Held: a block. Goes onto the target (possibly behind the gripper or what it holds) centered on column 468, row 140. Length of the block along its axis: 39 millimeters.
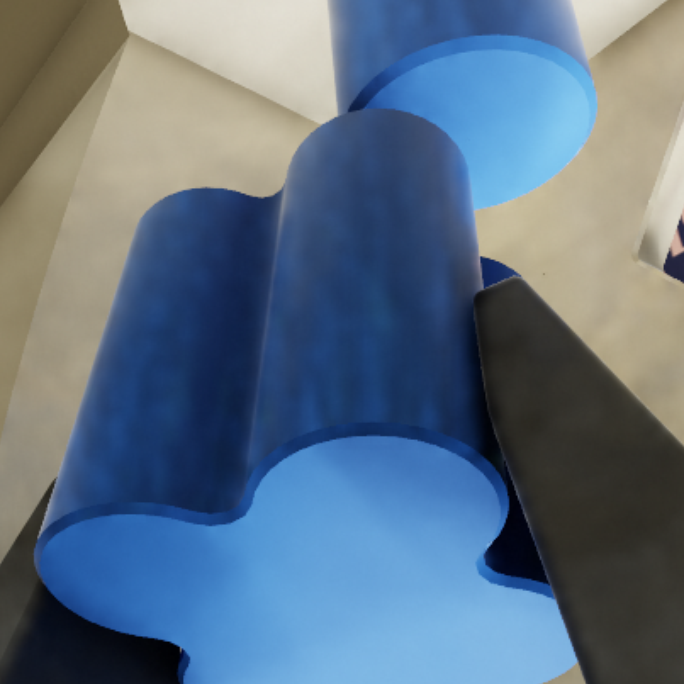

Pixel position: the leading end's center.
(338, 286)

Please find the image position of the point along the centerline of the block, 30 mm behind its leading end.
(326, 514)

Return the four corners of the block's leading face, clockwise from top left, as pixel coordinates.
(97, 225), (422, 72), (560, 342), (279, 437)

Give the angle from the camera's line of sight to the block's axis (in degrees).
40°

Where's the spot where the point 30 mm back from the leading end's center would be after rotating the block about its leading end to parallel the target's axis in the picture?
(362, 561)

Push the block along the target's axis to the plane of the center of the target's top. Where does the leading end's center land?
(328, 164)

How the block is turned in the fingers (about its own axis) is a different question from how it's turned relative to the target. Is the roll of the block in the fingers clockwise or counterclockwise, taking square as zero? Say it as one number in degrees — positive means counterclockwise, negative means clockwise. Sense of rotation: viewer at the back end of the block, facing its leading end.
-1

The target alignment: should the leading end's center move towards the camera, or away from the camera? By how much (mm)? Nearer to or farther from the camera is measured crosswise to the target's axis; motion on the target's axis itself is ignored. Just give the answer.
0 mm

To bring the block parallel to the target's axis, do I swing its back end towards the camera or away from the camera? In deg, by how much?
Away, 19°

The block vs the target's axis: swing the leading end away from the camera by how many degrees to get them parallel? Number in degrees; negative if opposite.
-19

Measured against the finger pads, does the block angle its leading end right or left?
Right

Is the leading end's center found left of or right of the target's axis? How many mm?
Left, 16 mm

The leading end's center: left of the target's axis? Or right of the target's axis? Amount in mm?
Left, 16 mm

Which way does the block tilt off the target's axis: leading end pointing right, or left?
Right

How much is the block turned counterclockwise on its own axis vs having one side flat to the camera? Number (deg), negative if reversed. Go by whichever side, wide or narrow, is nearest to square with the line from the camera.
31
